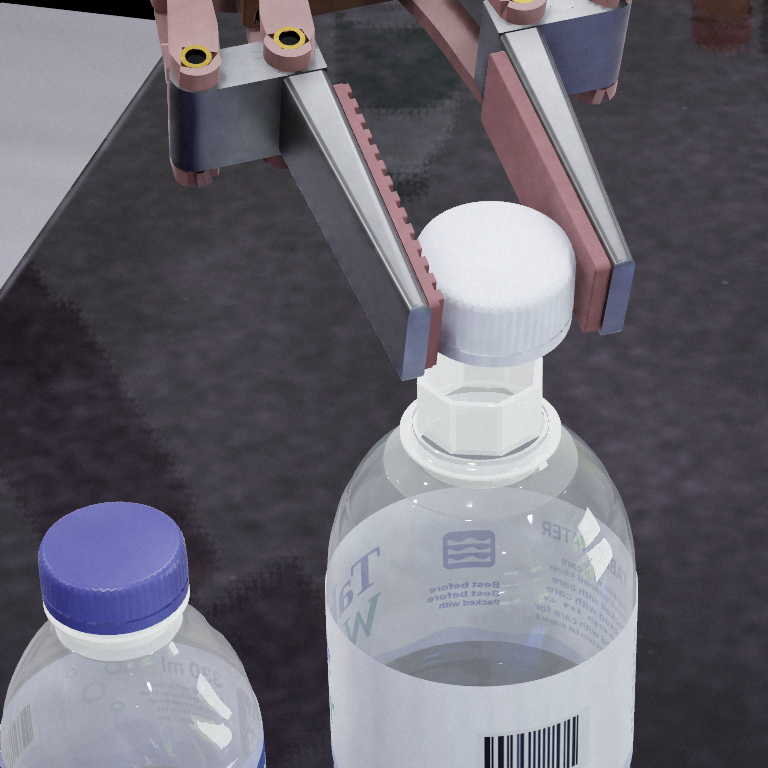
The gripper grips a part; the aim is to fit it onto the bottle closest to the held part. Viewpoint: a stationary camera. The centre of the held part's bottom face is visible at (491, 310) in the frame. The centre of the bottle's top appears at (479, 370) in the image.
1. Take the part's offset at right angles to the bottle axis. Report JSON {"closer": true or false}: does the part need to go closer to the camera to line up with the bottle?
{"closer": false}

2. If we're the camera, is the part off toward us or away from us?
toward us

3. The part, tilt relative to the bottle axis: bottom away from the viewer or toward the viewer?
away

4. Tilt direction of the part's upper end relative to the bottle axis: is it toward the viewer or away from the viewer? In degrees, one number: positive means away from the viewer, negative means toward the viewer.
-9

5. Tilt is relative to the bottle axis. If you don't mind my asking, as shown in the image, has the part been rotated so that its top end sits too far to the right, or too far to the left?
Its top end sits 3° too far to the right.
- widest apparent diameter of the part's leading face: 162 px
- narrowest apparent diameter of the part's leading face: 111 px
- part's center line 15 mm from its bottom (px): (494, 251)
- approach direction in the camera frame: [0.02, 0.81, 0.58]
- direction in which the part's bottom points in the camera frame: [-0.02, 0.71, 0.71]
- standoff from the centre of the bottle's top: 14.2 mm
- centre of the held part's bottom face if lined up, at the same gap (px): (479, 308)
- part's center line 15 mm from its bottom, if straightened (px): (491, 243)
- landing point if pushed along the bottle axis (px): (491, 372)
